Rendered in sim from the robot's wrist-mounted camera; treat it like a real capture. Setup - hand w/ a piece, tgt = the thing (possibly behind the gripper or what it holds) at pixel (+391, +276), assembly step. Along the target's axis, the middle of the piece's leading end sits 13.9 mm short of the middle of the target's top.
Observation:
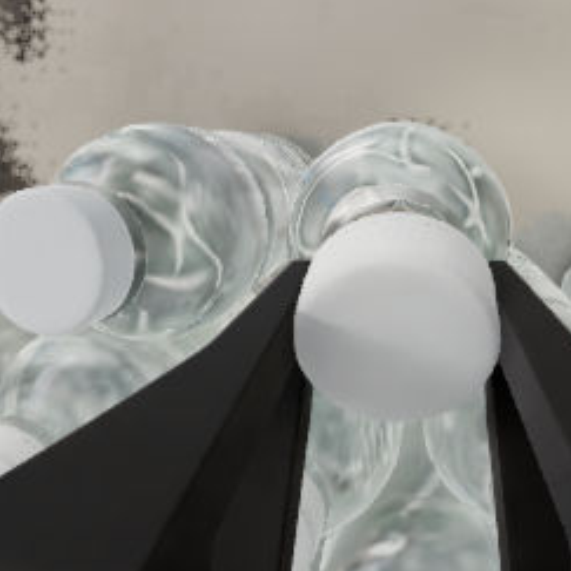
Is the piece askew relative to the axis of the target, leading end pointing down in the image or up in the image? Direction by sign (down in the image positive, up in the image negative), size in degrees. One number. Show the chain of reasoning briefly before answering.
Leading end at (399, 295)
10 mm back along its center line: (396, 331)
If it were straight, that would be at (397, 309)
The difference has a component of 23.1 px down in the image
At about 6.91 px/mm, that's 23.1 / 6.91 = 3.3 mm
Its back end leans asin(3.3 / 10) = 19° that way, so its leading end points up in the image
Final answer: -19
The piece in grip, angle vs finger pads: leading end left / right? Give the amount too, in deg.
Right, 2°
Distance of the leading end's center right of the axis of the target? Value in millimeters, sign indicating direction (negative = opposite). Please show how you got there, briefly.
Leading end at (399, 295), target at (391, 276)
Gap along the axis ≈ 13.9 mm
Pushed straight on, it lands at (402, 279)
Its miss has a component of 10.4 px right
Scale that way ≈ 5.89 px/mm
Offset = 10.4 / 5.89 = 1.8 mm
Final answer: +1.8
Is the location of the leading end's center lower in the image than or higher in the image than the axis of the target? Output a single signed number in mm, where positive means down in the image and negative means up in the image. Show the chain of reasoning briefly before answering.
Leading end at (399, 295), target at (391, 276)
Gap along the axis ≈ 13.9 mm
Pushed straight on, it lands at (402, 279)
Its miss has a component of 2.8 px down in the image
Scale that way ≈ 5.72 px/mm
Offset = 2.8 / 5.72 = 0.5 mm
Final answer: +0.5
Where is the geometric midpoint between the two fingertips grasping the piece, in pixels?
(399, 289)
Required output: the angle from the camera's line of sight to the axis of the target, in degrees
10°
